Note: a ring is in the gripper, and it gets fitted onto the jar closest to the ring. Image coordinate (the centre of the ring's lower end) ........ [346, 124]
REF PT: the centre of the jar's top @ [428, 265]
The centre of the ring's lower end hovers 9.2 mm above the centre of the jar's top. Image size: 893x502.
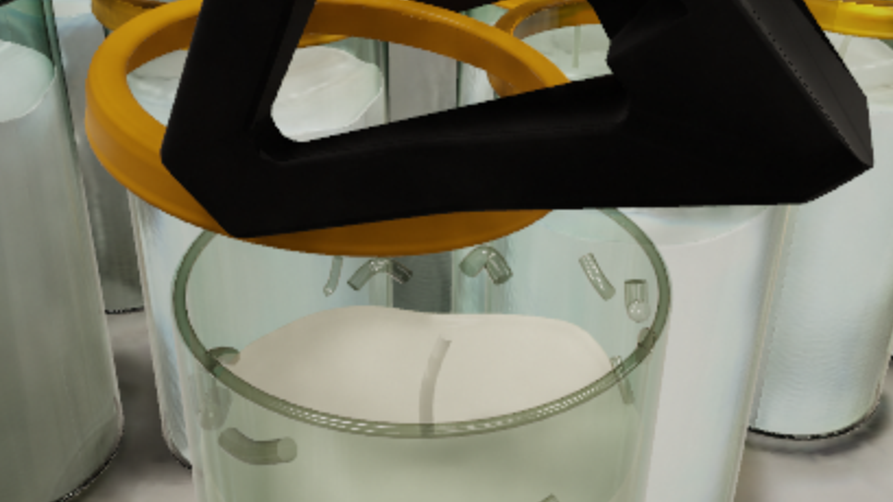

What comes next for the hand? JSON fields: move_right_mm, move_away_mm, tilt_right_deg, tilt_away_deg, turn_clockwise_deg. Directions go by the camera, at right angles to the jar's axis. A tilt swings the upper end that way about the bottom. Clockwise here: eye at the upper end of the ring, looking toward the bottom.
{"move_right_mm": 11.9, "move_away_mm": -27.7, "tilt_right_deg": -6, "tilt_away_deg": 2, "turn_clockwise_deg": 0}

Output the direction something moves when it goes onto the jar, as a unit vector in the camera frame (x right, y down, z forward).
[-0.06, 0.88, 0.48]

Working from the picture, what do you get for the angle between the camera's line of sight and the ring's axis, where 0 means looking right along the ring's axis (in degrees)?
63°

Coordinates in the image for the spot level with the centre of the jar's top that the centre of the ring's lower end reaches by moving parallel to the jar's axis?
[347, 175]

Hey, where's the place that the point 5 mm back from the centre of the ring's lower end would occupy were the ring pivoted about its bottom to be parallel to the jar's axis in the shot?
[345, 95]
